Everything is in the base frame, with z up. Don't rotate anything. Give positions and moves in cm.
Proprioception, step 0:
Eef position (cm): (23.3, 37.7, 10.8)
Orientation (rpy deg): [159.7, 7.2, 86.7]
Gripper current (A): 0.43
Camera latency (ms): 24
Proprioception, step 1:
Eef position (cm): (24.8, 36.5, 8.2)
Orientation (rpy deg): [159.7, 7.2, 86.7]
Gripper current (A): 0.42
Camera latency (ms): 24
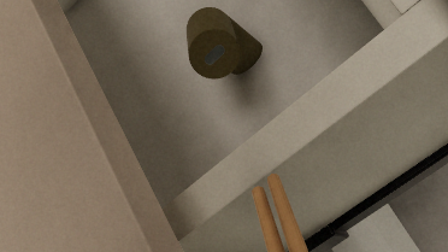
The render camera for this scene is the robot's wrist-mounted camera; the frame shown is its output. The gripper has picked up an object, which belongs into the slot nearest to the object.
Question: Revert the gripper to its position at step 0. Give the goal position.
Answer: (23.3, 37.7, 10.8)
